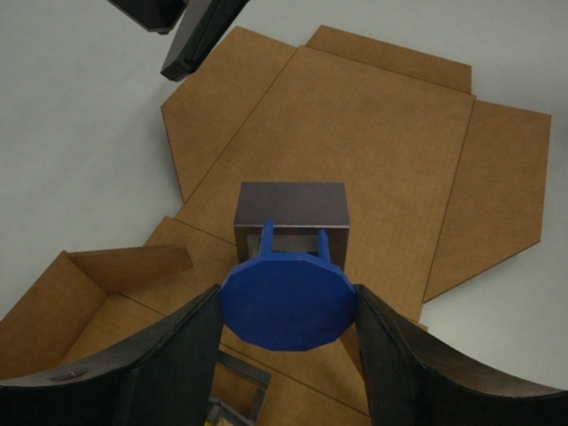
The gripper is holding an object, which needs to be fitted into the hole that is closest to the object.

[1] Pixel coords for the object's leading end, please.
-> x=289, y=245

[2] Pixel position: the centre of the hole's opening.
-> x=287, y=262

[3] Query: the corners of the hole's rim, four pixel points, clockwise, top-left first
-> x=251, y=237, x=322, y=238, x=319, y=284, x=255, y=283

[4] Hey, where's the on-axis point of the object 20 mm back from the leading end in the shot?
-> x=288, y=276

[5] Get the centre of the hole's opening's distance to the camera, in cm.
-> 18.6 cm

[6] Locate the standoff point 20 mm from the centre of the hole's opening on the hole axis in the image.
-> x=285, y=295

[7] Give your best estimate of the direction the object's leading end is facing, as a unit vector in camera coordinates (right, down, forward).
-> [0.03, -0.58, 0.81]

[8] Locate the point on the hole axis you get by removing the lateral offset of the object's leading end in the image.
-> x=287, y=266

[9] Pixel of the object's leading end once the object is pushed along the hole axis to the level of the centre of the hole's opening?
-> x=289, y=241

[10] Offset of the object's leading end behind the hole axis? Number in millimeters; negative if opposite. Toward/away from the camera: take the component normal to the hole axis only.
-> -14.4

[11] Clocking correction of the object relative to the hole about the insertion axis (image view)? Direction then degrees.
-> CCW 14.1 deg

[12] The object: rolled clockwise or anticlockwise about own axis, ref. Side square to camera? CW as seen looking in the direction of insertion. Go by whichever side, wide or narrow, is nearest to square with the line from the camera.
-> clockwise

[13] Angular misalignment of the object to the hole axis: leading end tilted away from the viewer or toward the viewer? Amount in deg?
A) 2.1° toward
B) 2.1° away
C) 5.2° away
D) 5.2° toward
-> C

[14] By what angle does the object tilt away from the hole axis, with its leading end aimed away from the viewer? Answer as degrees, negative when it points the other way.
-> 5.2

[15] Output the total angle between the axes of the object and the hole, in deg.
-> 5.2
